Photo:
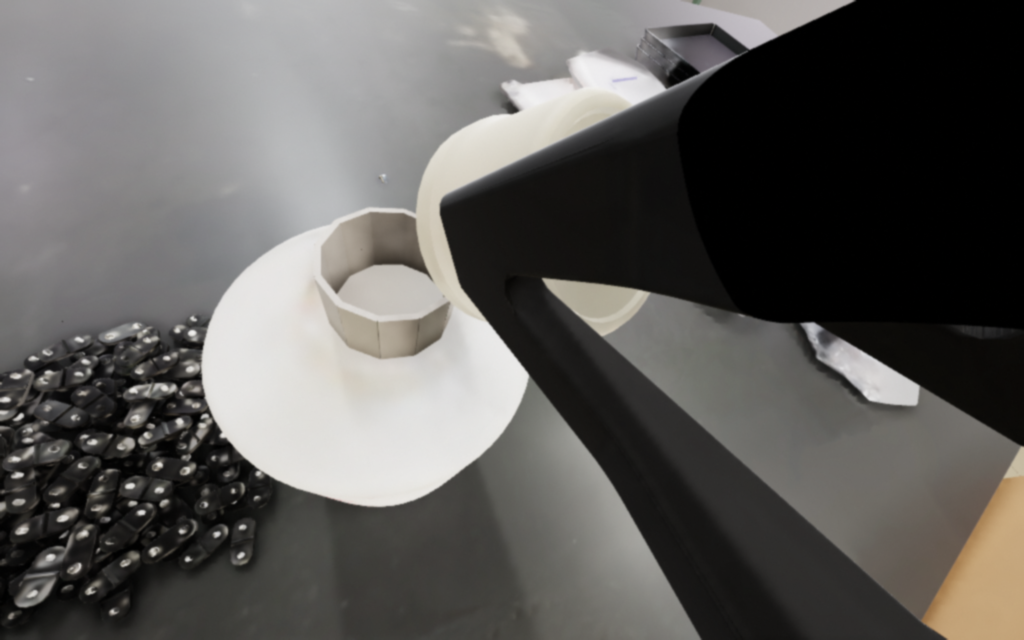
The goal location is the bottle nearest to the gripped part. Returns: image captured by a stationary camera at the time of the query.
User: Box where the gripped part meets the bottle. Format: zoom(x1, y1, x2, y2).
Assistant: zoom(160, 0, 700, 540)
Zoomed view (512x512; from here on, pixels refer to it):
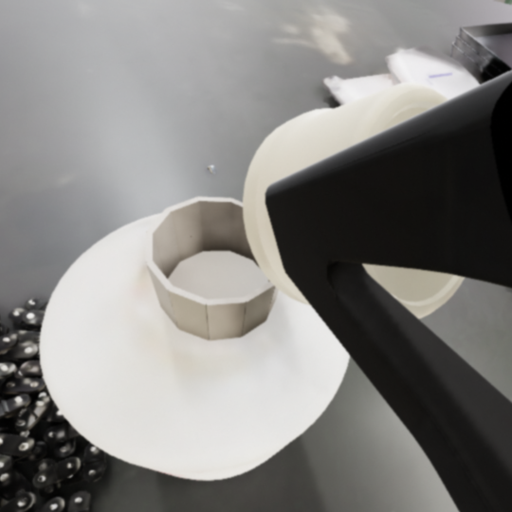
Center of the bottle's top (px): x=220, y=245
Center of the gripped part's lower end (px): x=328, y=217
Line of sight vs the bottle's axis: 38 degrees
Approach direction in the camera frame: [-0.29, 0.47, 0.83]
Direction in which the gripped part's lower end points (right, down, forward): [-0.64, -0.17, 0.75]
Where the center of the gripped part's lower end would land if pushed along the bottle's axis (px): x=312, y=259

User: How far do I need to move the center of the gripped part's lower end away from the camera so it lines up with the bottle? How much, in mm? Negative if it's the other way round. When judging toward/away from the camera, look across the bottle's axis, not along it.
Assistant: -1.9

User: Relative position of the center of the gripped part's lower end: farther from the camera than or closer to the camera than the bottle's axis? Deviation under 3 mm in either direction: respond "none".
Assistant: none

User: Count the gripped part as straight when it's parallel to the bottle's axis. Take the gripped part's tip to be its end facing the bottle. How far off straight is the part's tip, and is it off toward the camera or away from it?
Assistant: 34°, away from the camera

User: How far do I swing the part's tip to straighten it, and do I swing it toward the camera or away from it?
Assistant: 34°, toward the camera

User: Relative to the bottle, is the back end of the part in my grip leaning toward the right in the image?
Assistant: Yes
